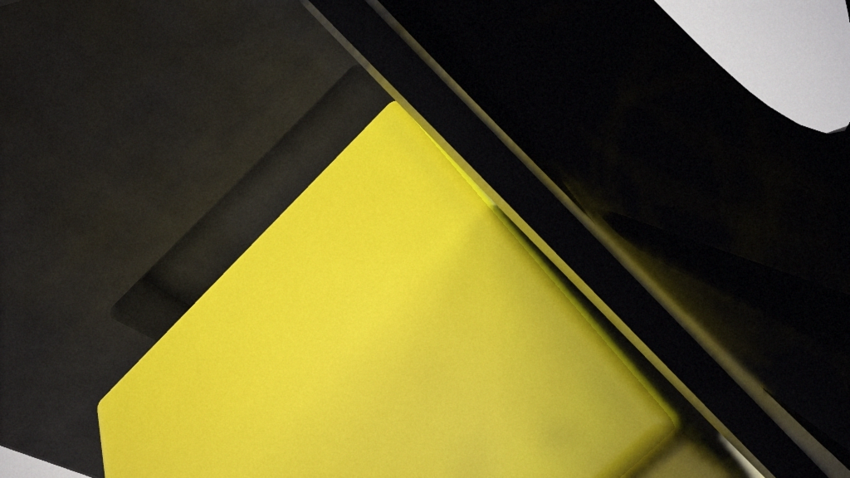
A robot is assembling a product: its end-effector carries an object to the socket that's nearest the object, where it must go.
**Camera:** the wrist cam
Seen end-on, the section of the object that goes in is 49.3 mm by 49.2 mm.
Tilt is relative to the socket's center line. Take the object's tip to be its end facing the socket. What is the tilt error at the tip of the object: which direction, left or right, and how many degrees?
Left, 3.9°
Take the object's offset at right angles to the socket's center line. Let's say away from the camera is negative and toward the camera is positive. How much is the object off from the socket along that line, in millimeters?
+8.4 mm
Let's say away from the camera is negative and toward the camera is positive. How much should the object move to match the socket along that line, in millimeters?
-8.4 mm
